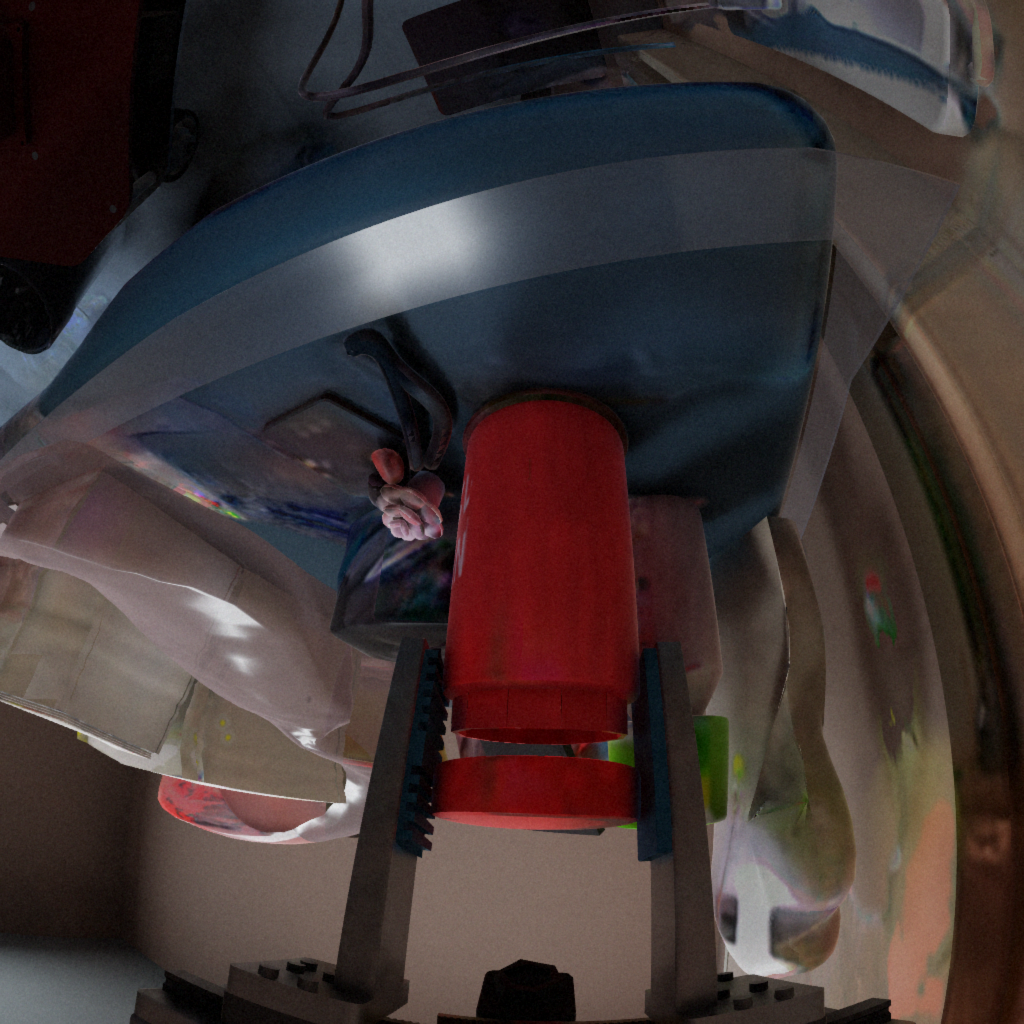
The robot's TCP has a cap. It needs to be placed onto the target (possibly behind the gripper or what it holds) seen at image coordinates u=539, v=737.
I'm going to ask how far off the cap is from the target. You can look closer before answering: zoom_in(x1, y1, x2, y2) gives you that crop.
zoom_in(310, 610, 660, 960)
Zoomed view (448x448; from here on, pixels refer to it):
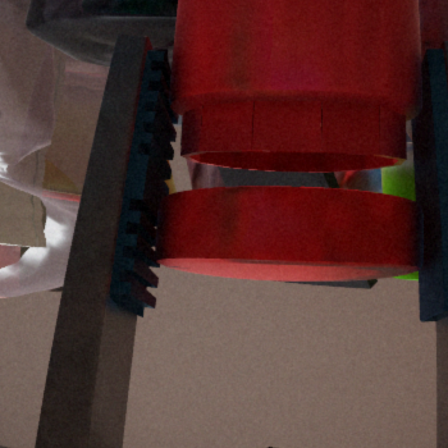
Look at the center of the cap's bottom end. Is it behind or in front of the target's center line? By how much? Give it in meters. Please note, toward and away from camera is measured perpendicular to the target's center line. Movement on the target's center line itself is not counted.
Hard to tell from this view: somewhere between 0.0090 m in front and 0.0030 m behind. I'd look again from closer, or from another side.
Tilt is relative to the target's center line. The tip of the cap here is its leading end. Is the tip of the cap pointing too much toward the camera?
No
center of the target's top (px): (294, 163)
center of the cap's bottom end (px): (290, 210)
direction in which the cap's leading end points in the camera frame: [0.05, -0.77, 0.64]
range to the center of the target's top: 12.2 cm
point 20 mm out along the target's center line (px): (290, 268)
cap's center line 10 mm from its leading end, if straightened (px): (288, 263)
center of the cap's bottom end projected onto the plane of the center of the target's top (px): (292, 163)
